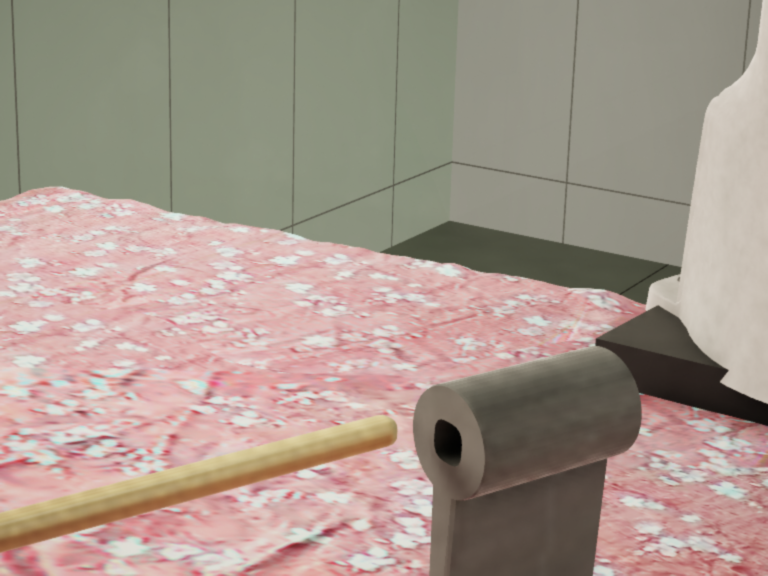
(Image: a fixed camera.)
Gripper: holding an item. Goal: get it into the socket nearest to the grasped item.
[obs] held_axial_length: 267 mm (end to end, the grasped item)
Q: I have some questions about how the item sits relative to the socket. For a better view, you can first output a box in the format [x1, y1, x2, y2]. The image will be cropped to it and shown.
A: [270, 290, 500, 520]
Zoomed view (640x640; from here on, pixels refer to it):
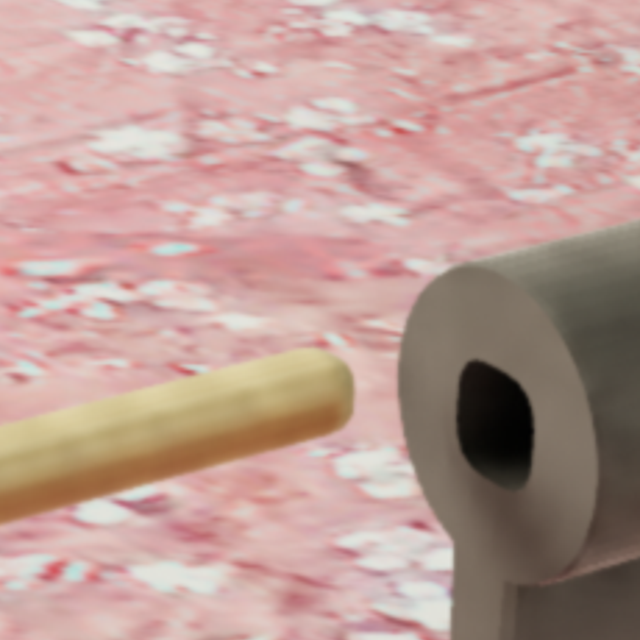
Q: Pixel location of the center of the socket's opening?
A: (494, 425)
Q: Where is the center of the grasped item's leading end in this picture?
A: (343, 384)
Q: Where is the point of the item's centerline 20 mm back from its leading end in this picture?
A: (141, 437)
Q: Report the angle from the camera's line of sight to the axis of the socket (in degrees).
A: 55 degrees
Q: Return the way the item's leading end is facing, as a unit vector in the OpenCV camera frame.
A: [0.81, -0.17, 0.56]
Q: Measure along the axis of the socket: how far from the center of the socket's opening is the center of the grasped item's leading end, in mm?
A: 8 mm
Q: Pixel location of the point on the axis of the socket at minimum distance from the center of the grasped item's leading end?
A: (413, 447)
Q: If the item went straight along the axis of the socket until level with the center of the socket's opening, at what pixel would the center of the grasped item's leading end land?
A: (424, 363)
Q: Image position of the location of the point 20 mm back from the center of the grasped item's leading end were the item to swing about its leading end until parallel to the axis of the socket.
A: (141, 436)
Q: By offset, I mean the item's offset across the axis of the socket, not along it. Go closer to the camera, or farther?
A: Closer.
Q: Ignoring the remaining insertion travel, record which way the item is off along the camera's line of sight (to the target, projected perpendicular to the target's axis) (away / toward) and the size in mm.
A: Away, 8 mm
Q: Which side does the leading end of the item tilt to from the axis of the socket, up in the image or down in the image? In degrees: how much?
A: 0 degrees
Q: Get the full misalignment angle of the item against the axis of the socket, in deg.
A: 0 degrees
